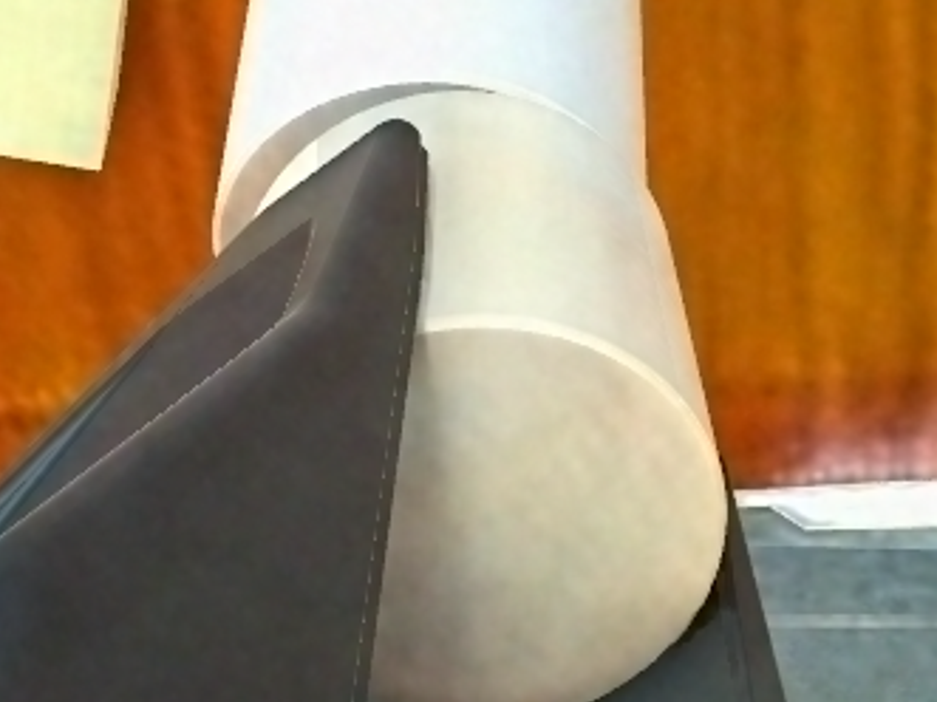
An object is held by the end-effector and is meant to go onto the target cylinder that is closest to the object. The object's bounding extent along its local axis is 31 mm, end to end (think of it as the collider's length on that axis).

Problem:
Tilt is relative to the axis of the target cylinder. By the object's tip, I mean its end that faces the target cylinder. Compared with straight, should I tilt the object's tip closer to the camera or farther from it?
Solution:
Closer to the camera.
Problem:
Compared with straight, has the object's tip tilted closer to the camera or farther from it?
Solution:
Farther from the camera.
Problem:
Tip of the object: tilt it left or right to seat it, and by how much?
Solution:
Right by 3.7°
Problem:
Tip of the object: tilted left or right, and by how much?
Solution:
Left by 3.7°
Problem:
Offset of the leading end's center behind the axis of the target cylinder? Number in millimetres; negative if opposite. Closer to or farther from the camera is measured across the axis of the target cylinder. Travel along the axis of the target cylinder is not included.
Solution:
-0.2
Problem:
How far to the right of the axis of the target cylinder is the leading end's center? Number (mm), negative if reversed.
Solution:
1.8
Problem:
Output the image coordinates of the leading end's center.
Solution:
[454, 282]
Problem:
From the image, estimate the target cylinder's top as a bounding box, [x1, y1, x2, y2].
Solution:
[212, 81, 647, 415]
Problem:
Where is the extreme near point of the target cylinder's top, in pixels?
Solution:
[436, 76]
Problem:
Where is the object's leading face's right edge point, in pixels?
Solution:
[669, 285]
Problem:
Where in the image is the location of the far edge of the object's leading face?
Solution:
[447, 462]
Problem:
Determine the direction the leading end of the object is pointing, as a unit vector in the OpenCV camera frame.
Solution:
[0.00, -0.54, 0.84]
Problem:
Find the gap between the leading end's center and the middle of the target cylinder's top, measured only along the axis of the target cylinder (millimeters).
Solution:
2.9 mm
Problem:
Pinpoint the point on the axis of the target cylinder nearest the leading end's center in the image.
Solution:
[427, 283]
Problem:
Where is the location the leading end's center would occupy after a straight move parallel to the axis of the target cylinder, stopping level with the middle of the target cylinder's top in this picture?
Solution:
[455, 254]
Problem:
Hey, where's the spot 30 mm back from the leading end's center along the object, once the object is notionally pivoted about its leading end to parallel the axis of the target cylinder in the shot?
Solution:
[441, 605]
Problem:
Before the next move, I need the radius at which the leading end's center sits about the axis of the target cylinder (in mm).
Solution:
1.9 mm
